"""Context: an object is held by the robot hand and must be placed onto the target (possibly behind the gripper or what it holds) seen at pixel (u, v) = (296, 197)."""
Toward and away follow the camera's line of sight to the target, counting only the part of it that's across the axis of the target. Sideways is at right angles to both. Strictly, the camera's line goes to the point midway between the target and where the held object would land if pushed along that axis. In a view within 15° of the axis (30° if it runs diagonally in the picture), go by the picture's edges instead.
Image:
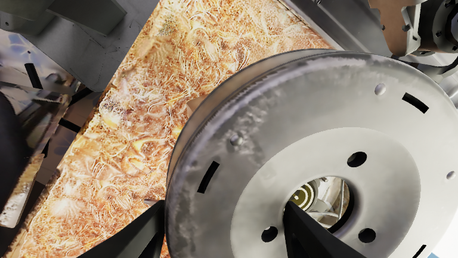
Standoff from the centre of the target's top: 17.3 mm
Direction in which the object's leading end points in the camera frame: [-0.15, -0.32, 0.94]
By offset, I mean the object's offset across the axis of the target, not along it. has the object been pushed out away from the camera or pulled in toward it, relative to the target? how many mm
pulled in toward the camera, 20.5 mm
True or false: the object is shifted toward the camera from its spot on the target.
True
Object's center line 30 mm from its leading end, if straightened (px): (333, 219)
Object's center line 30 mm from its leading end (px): (329, 222)
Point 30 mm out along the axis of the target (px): (323, 227)
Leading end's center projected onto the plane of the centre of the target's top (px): (286, 173)
